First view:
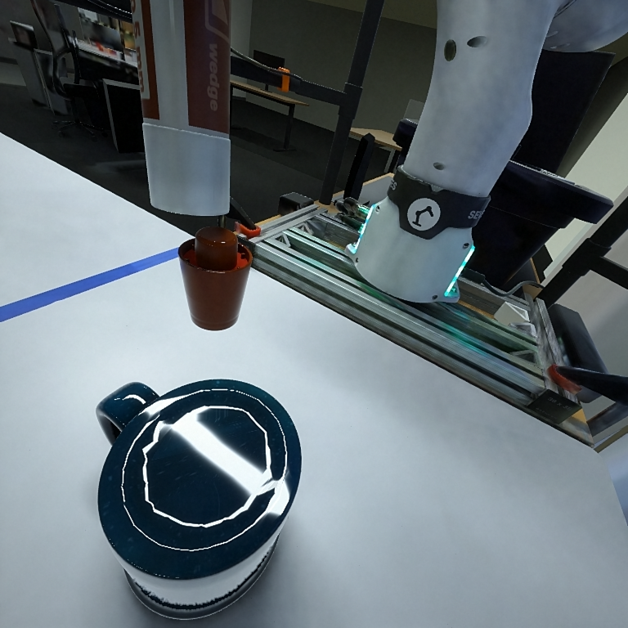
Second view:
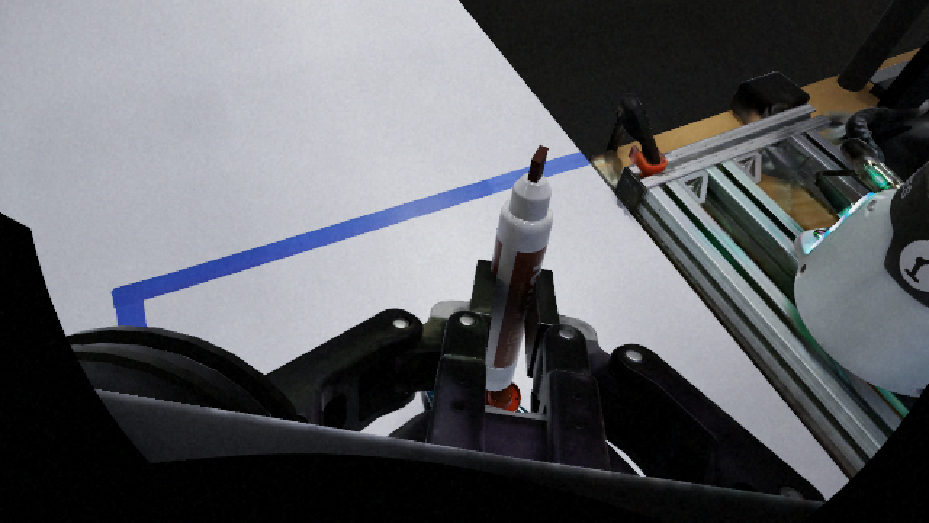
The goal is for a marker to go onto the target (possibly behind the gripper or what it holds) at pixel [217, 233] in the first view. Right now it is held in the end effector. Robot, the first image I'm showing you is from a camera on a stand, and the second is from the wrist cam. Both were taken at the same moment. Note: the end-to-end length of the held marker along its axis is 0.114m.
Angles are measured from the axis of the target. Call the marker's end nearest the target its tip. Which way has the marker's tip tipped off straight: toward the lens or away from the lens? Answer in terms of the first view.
Toward the lens, by 11.2°.
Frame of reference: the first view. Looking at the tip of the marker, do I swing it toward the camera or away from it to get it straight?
Away
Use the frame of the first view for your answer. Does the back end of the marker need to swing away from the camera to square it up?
No
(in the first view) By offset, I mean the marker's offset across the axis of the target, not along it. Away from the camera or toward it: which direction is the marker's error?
Away from the camera.
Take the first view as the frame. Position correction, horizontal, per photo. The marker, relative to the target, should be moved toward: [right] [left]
Right
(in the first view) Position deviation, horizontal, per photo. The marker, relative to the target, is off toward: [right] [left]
Left
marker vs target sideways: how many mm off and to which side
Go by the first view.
6.0 mm, left
